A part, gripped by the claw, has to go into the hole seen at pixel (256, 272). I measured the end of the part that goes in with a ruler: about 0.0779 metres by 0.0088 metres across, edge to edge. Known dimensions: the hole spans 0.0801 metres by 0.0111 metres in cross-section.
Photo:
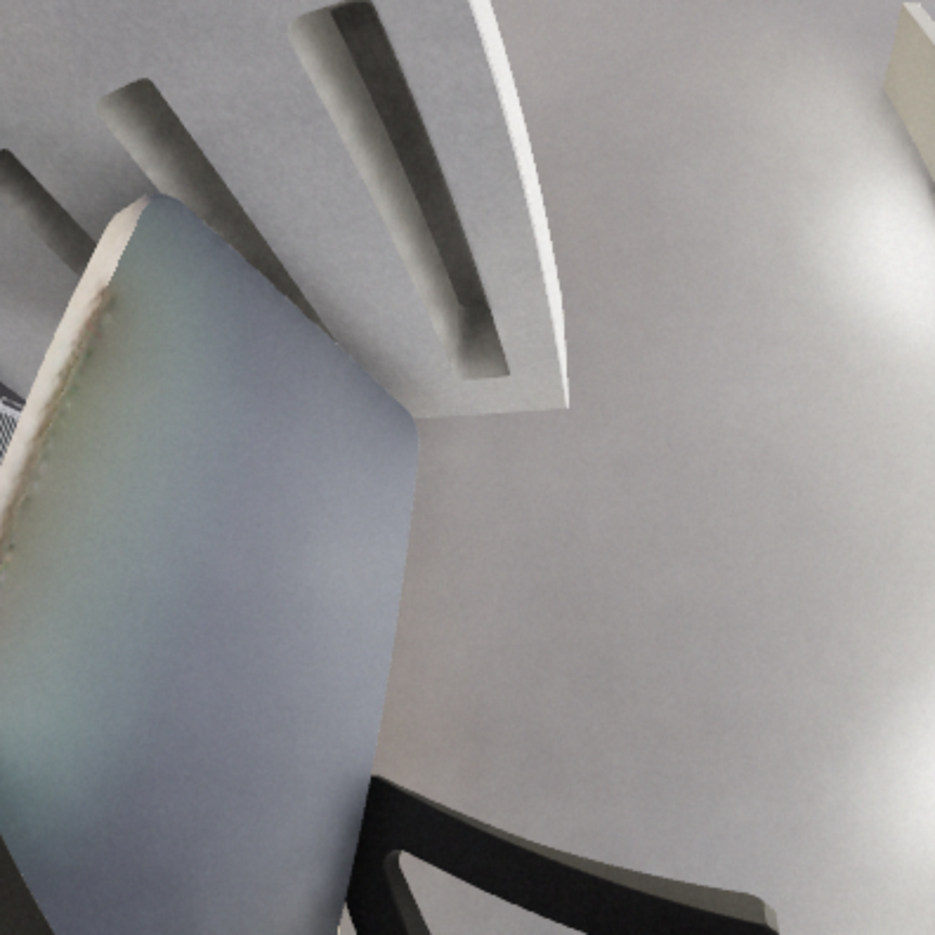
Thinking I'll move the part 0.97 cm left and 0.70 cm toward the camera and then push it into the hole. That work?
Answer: No. Turn the part 12° clockwise, as seen from its back end. Then make that move, and slide it straight in.
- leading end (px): (299, 327)
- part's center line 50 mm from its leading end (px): (232, 611)
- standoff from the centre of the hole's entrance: 0.41 cm
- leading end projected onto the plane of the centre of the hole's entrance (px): (303, 309)
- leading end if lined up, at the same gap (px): (250, 291)
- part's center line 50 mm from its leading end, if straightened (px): (237, 612)
